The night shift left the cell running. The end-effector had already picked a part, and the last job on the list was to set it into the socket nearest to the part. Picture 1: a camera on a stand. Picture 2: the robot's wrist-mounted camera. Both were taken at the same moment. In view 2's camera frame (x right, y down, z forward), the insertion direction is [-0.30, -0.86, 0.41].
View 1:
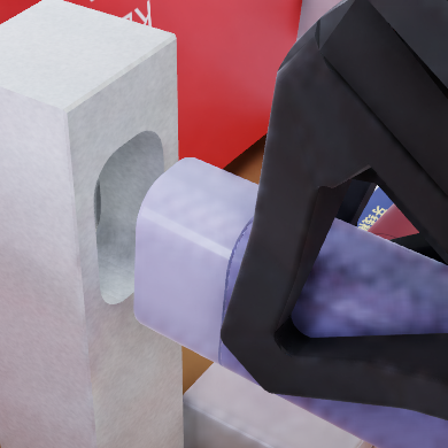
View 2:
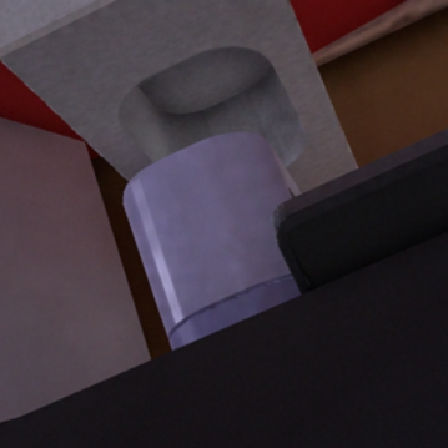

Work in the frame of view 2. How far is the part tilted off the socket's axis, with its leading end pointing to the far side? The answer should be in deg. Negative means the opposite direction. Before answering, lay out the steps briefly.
Leading end at (219, 196)
10 mm back along its center line: (242, 258)
If it were straight, that would be at (239, 257)
The difference has a component of 2.0 px to the far side
At about 2.93 px/mm, that's 2.0 / 2.93 = 0.7 mm
Its back end leans asin(0.7 / 10) = 4° that way, so its leading end points to the near side
=> -4
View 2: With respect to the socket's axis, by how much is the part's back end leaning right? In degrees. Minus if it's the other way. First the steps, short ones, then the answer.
Leading end at (219, 196)
10 mm back along its center line: (242, 258)
If it were straight, that would be at (239, 257)
The difference has a component of 2.4 px right
At about 7.23 px/mm, that's 2.4 / 7.23 = 0.3 mm
Its back end leans asin(0.3 / 10) = 2° that way, so its leading end points left
=> 2
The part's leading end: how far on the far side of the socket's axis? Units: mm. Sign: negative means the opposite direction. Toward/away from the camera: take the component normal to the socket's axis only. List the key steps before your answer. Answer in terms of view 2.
View 2: leading end at (219, 196), socket at (220, 131)
View 1: leading end at (164, 241), socket at (131, 219)
Let g be the gap along the axis, d the offset away from view 2's camera, and s the offset to the right in view 2
s ≈ -3.4 mm
In view 2 it looks 8.6 mm out along the axis: 0.84 g + 0.54 d + 0.01 s = 8.6
In view 1 it looks 1.5 mm across the axis (down is positive): 0.83 d - 0.56 s = 1.5
Solving: g = 10.6 mm, d = -0.5 mm
=> -0.5
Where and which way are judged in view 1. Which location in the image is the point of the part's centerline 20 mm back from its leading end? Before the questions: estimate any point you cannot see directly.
(252, 283)
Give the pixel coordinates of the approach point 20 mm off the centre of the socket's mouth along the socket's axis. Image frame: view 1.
(213, 254)
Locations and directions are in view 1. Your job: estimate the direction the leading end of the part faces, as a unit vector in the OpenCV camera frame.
[-0.79, -0.40, 0.47]
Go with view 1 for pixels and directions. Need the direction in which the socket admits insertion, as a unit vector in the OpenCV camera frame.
[-0.77, -0.36, 0.53]
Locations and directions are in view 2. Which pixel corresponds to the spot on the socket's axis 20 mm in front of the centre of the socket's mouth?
(262, 247)
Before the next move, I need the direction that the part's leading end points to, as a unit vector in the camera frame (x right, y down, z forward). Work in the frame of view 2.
[-0.34, -0.87, 0.34]
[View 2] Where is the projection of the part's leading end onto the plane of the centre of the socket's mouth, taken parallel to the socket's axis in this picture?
(198, 137)
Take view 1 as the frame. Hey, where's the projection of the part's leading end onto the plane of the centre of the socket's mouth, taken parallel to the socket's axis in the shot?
(121, 223)
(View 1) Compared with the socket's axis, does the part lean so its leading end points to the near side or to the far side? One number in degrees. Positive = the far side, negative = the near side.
-4
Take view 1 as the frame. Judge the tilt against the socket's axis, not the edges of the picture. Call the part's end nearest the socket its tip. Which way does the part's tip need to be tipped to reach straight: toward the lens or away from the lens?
Away from the lens, by 4°.
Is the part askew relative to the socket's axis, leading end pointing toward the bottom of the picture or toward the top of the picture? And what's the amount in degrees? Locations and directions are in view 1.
Up, 2°
